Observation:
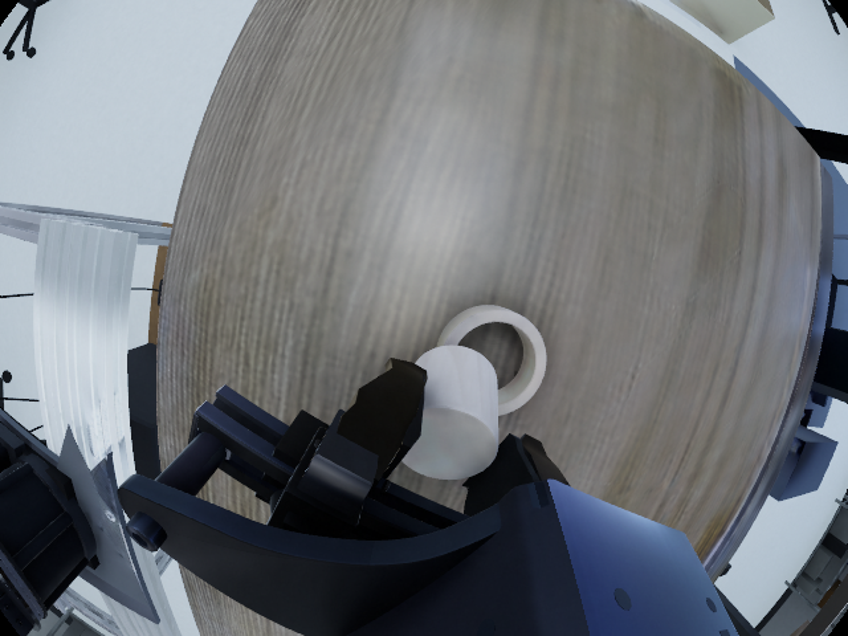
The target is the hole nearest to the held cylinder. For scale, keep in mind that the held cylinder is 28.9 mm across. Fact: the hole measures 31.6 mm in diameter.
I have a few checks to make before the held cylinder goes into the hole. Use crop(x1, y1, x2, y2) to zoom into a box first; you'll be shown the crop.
crop(340, 150, 660, 470)
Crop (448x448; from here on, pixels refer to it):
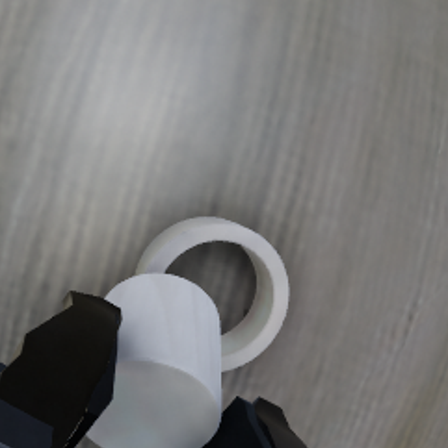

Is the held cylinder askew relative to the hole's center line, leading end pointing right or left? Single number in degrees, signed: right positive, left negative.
12

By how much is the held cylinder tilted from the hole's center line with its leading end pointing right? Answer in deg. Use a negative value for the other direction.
12

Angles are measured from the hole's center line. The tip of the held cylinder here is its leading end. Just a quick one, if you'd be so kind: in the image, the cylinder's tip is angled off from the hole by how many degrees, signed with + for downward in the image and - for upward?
-17°

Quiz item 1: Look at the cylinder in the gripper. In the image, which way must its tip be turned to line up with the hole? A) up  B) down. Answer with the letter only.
B

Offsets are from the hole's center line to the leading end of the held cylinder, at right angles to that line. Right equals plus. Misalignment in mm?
-16 mm

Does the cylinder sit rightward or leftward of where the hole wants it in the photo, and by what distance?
Leftward, 16 mm

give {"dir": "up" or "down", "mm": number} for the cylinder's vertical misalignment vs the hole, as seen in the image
{"dir": "down", "mm": 3}

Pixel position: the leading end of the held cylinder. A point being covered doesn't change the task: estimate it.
(158, 325)

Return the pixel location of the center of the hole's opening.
(216, 301)

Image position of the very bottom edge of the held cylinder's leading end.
(158, 370)

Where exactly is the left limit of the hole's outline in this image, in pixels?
(155, 303)

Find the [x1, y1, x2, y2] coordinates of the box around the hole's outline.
[155, 240, 274, 358]

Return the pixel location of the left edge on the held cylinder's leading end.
(98, 319)

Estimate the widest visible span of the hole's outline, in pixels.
123

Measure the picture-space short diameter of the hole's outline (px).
113

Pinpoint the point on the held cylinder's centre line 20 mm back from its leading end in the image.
(150, 381)

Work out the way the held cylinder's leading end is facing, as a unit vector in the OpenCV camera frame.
[0.16, -0.43, 0.89]

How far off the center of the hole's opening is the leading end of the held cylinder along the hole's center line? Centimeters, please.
0.9 cm

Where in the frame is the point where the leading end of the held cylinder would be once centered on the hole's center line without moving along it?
(226, 311)

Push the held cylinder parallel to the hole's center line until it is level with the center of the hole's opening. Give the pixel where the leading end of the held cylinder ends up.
(153, 313)
